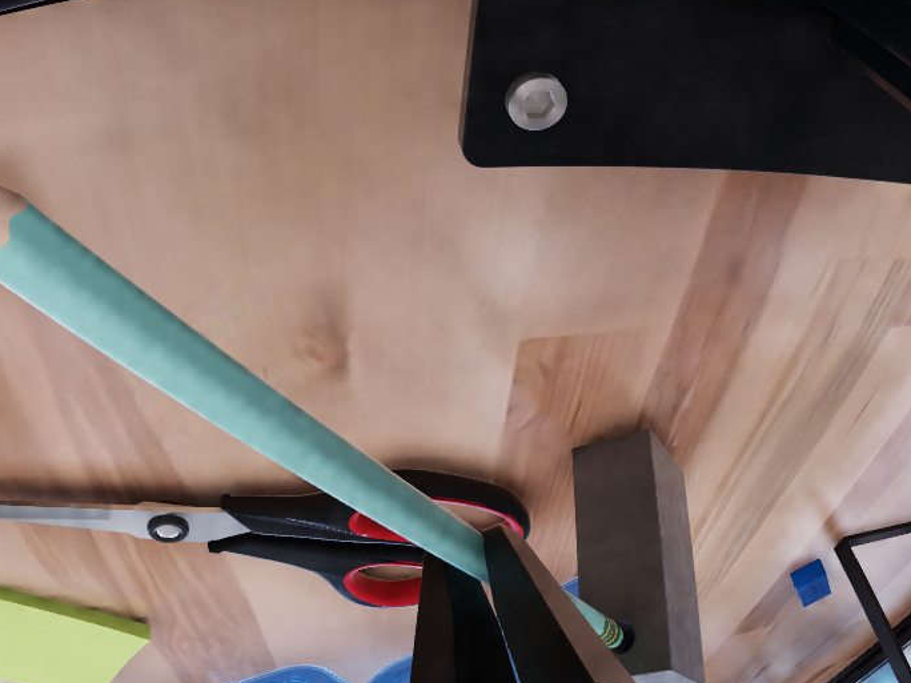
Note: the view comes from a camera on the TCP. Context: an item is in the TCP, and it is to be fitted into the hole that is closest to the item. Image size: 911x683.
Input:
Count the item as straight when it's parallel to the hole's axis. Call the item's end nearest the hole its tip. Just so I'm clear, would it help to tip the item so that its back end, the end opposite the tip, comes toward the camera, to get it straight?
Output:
No

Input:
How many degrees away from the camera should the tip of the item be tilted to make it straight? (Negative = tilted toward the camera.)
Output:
-6°

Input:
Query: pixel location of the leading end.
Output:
(613, 636)

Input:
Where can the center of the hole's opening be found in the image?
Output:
(617, 637)

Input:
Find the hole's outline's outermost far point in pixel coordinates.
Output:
(603, 629)

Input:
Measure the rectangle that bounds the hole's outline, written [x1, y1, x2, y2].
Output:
[600, 619, 634, 655]

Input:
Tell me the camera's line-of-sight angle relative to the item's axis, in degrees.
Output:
19°

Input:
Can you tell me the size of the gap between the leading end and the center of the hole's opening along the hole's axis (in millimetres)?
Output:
2 mm

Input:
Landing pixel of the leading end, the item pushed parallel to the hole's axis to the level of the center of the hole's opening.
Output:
(615, 638)

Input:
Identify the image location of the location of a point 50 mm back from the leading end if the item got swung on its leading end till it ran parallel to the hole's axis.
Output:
(527, 589)
